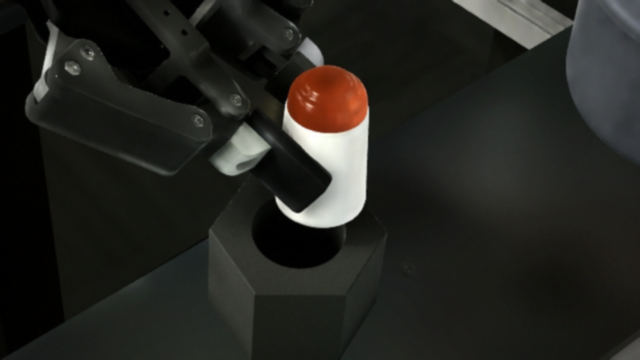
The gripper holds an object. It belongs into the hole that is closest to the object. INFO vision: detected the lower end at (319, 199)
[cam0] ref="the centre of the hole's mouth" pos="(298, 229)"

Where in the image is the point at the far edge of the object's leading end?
(322, 170)

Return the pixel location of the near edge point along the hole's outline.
(294, 268)

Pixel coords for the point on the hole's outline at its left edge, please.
(251, 225)

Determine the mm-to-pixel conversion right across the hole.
2.6

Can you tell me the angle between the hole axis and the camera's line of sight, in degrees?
37.0

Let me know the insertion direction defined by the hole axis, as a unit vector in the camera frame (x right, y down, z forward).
[-0.06, 0.63, 0.78]

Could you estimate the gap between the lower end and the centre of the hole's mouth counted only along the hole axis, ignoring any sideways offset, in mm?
10.7

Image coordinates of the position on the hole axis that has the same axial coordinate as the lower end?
(300, 212)

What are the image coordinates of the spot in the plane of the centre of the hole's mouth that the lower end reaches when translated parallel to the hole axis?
(317, 217)

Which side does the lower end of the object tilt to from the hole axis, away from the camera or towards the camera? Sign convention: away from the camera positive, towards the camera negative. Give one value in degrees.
-8.4

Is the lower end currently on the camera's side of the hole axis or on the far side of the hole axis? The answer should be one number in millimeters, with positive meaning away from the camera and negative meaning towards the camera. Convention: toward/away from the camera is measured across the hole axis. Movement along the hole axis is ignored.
7.0

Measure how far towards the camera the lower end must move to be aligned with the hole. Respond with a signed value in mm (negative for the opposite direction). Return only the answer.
7.0
